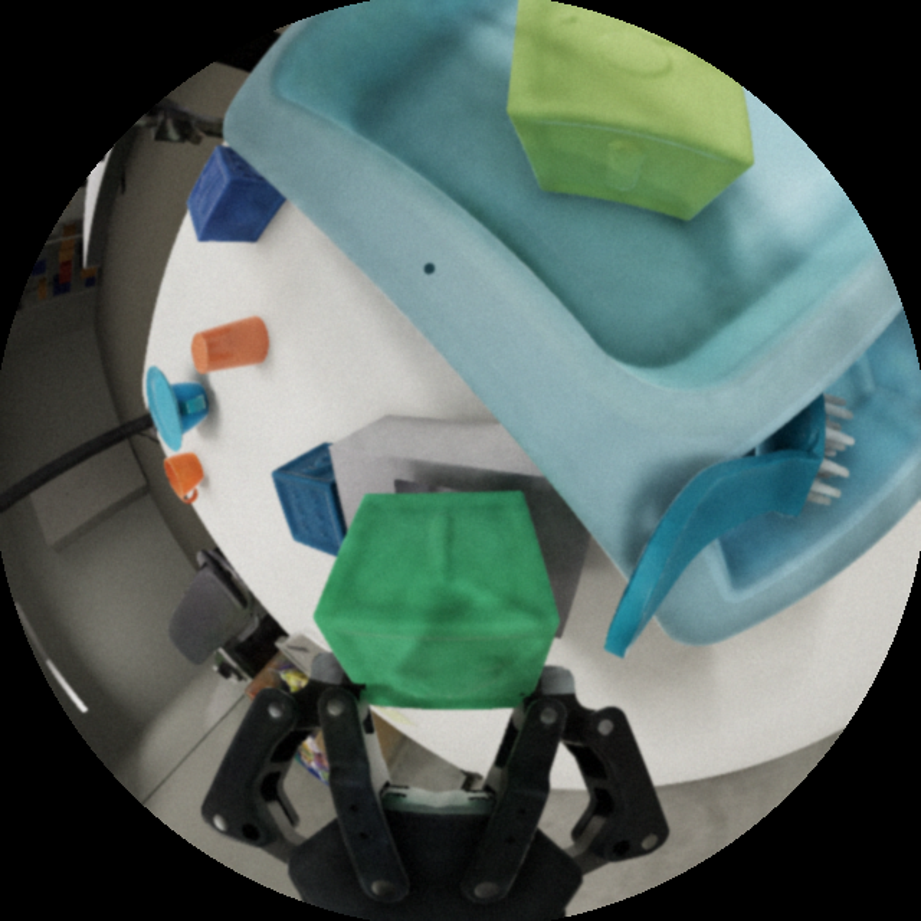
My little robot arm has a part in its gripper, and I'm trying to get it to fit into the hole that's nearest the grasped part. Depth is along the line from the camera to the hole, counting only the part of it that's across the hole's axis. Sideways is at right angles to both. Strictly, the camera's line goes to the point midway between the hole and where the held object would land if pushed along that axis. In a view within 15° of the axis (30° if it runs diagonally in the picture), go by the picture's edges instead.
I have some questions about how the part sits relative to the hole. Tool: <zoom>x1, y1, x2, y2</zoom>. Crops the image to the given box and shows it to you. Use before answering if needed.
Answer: <zoom>250, 340, 650, 740</zoom>
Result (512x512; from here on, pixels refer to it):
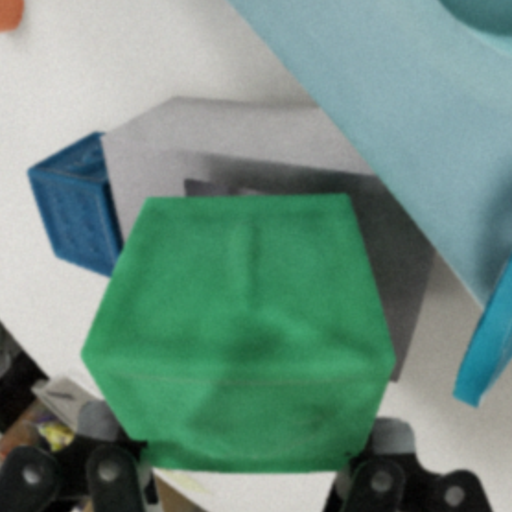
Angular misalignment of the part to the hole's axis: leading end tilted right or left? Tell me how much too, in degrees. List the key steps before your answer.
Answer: Leading end at (250, 269)
50 mm back along its center line: (242, 422)
If it were straight, that would be at (161, 402)
The difference has a component of 77.3 px right
At about 4.63 px/mm, that's 77.3 / 4.63 = 16.7 mm
Its back end leans asin(16.7 / 50) = 20° that way, so its leading end points left
Answer: left, 20 degrees
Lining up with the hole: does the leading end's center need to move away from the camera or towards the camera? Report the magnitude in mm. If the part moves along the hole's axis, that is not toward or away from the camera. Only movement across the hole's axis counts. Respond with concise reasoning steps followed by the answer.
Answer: Leading end at (250, 269), hole at (260, 257)
Gap along the axis ≈ 19.5 mm
Pushed straight in, it lands at (274, 233)
Its miss has a component of 27.7 px towards the camera
Scale that way ≈ 2.13 px/mm
Offset = 27.7 / 2.13 = 13.0 mm
Answer: away, 13.0 mm
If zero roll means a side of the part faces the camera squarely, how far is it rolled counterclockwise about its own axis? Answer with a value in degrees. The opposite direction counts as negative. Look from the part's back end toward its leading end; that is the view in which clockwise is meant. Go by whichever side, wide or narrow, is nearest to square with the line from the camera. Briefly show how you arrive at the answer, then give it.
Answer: Across its leading end, its midline runs from (161, 269) to (342, 266)
Square to the camera, that would run from (160, 262) to (341, 273)
So it's rolled about 5° counterclockwise
Answer: 5
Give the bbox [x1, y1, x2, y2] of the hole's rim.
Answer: [182, 177, 342, 327]
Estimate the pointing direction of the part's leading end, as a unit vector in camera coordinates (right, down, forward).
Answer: [0.00, -0.45, 0.89]
